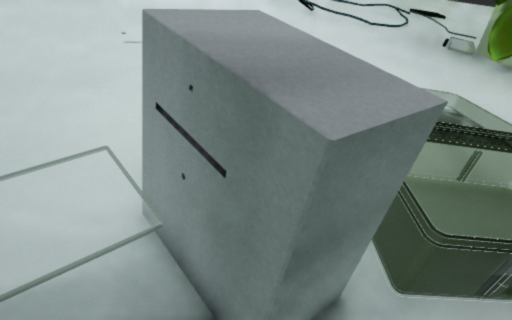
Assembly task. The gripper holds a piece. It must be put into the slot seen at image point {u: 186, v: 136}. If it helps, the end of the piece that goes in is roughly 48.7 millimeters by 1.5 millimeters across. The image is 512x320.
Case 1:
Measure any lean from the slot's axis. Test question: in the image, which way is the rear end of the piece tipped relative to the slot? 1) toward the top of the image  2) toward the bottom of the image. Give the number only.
2
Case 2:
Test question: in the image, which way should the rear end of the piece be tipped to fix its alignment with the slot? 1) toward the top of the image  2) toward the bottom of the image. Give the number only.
1
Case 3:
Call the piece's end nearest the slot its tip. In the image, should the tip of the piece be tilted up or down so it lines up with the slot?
down
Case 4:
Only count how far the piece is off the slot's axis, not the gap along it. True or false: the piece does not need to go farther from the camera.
True
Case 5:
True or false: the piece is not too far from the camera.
False
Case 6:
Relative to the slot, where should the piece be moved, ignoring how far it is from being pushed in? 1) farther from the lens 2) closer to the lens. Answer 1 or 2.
2
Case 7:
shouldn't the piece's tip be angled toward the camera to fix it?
no
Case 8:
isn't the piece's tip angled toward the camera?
yes
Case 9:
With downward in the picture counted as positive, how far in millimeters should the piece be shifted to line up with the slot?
-11 mm
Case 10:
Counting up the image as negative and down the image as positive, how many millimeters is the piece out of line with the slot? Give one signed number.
+11 mm
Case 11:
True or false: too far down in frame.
True
